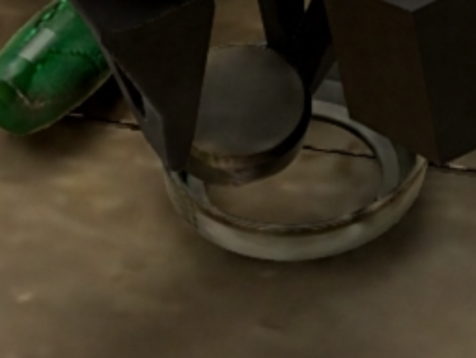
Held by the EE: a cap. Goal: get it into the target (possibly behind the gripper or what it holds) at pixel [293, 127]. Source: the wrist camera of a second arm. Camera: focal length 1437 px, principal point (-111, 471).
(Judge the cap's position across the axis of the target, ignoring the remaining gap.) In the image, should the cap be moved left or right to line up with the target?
Right
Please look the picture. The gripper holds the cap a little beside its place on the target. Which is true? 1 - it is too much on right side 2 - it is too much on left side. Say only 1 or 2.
2
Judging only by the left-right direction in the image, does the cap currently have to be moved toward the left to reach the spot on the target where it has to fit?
No
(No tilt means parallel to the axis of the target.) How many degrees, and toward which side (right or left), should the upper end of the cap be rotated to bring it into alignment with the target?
4° to the left
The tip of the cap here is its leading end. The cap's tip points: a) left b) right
a
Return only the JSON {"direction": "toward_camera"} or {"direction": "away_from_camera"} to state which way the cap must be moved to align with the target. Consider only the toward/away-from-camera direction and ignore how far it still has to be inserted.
{"direction": "away_from_camera"}
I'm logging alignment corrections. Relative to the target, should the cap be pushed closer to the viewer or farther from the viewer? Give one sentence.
It should be pushed farther from the viewer.
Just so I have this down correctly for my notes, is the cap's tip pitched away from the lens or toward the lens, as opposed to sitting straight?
Away
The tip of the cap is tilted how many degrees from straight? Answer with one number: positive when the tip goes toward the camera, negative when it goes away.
-12°
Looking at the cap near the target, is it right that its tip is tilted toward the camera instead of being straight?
No
